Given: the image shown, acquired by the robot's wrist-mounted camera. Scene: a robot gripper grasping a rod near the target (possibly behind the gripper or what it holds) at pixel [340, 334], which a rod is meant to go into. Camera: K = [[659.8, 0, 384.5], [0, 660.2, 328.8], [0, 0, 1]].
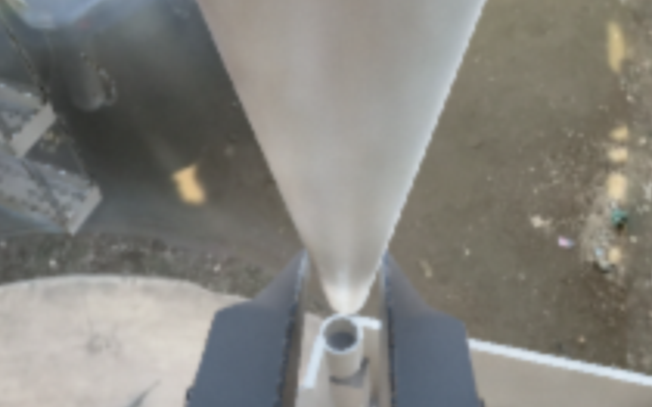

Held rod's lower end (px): [346, 295]
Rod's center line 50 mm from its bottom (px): [346, 282]
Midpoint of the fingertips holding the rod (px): [346, 246]
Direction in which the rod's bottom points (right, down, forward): [-0.06, 0.02, 1.00]
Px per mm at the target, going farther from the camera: 2.2

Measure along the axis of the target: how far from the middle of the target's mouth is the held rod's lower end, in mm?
Can't tell exactly from this far: probably 23 to 52 mm. A closer look would help.
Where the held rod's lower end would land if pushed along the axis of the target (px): [346, 333]
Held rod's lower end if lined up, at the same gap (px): [339, 295]
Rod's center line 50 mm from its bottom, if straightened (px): [346, 222]

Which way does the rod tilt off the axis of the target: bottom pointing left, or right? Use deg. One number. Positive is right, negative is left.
0

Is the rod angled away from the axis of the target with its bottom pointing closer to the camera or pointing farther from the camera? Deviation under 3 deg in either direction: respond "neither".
Farther
